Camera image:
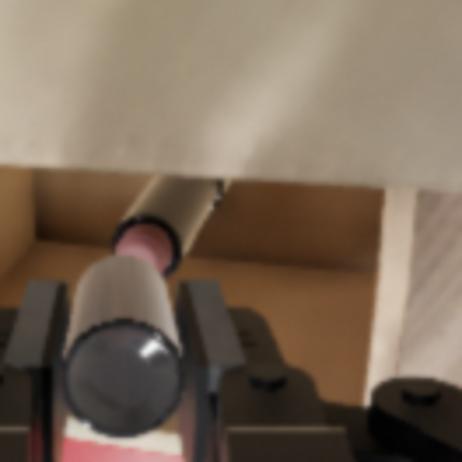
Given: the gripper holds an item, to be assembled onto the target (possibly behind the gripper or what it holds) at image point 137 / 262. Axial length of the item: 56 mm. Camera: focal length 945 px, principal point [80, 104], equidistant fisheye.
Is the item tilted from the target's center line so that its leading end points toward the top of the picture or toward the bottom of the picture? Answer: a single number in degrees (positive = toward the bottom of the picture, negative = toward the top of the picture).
15
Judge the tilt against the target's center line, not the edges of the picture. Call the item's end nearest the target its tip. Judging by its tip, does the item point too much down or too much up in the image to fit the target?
down
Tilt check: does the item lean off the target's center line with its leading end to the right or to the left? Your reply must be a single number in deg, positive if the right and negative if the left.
-16
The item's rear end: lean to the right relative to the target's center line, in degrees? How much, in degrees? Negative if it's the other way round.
16
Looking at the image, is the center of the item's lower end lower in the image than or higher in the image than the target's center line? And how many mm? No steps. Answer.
2.9 mm lower
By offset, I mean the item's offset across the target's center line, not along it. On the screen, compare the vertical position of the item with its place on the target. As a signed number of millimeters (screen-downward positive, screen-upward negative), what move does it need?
-2.9 mm
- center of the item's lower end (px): [121, 300]
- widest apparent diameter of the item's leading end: 93 px
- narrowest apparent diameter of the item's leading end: 89 px
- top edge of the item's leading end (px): [122, 254]
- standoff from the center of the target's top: 12.5 mm
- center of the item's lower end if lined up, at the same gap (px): [120, 287]
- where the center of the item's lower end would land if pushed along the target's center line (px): [138, 274]
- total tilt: 23°
